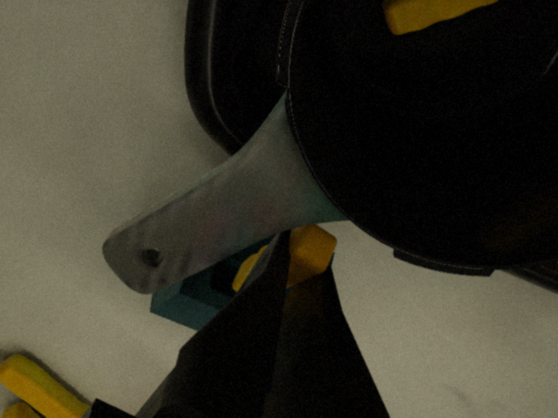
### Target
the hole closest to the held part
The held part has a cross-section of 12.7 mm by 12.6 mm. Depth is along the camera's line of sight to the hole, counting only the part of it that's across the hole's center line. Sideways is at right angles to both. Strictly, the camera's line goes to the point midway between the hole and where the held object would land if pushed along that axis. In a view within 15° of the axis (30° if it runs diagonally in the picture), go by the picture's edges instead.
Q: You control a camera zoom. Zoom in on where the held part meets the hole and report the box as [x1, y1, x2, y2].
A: [190, 200, 330, 340]
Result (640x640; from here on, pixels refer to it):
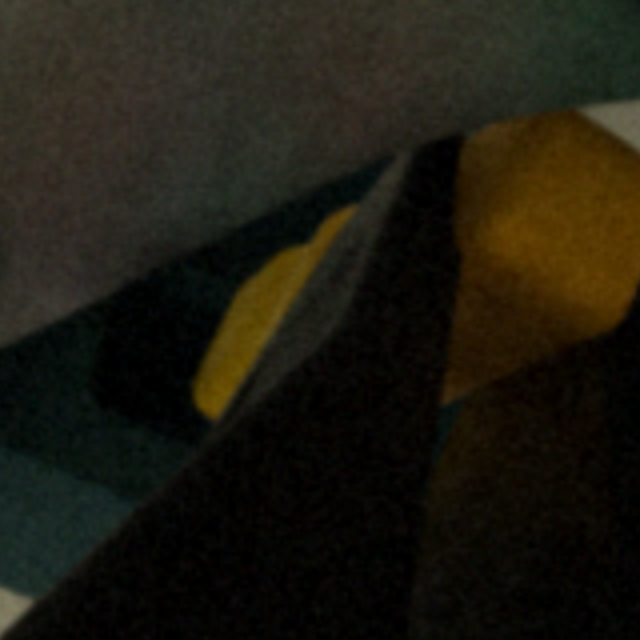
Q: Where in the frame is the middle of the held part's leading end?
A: (262, 378)
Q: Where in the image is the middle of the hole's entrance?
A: (188, 352)
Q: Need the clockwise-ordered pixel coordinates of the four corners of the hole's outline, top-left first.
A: (136, 239), (290, 307), (240, 466), (82, 399)
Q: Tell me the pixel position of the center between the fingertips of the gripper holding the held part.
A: (490, 235)
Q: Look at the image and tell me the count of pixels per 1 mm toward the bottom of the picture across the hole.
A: 12.8
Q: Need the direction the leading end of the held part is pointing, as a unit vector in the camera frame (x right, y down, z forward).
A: [-0.43, 0.30, 0.85]
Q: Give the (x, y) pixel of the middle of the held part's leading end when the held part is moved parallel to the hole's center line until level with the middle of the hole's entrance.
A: (252, 383)
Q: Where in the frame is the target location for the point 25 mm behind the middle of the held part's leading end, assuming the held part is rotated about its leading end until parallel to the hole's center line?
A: (400, 303)
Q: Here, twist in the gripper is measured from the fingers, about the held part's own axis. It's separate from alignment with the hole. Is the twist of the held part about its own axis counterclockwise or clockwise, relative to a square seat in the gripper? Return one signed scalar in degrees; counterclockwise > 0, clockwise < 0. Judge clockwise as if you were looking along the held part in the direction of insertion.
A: -2
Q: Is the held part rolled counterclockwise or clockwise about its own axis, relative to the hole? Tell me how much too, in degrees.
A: 8° clockwise
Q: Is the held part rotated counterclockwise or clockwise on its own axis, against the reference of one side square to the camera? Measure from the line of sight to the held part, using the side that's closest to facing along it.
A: Counterclockwise
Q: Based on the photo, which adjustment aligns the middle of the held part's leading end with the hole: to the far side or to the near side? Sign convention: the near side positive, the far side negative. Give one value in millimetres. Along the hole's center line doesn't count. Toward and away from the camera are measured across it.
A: 4
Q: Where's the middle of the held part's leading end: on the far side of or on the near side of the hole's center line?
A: Far side
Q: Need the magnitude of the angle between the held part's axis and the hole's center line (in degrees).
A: 0
